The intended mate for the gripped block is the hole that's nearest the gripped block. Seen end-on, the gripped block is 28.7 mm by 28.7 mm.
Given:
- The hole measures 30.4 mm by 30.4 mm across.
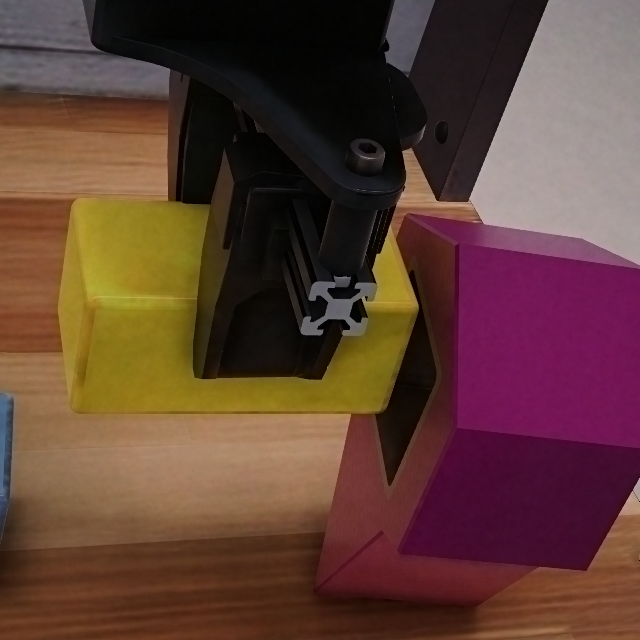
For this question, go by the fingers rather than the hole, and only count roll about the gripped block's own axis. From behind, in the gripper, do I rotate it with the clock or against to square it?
against
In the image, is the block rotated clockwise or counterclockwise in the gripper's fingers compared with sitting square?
clockwise
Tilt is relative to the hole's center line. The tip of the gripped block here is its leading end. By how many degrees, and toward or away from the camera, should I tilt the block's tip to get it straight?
1.8 degrees, toward the camera.
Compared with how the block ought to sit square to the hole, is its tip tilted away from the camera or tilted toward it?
Away from the camera
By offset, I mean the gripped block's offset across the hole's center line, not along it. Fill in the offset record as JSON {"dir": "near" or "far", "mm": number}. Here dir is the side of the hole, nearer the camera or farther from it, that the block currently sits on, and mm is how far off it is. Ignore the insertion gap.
{"dir": "far", "mm": 2.1}
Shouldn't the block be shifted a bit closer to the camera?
Yes
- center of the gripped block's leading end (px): [387, 311]
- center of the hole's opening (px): [400, 377]
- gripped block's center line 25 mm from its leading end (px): [260, 308]
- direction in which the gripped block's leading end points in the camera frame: [0.96, 0.01, 0.28]
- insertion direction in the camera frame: [0.96, 0.12, 0.25]
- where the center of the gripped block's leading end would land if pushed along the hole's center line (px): [405, 313]
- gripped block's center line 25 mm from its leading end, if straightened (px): [260, 294]
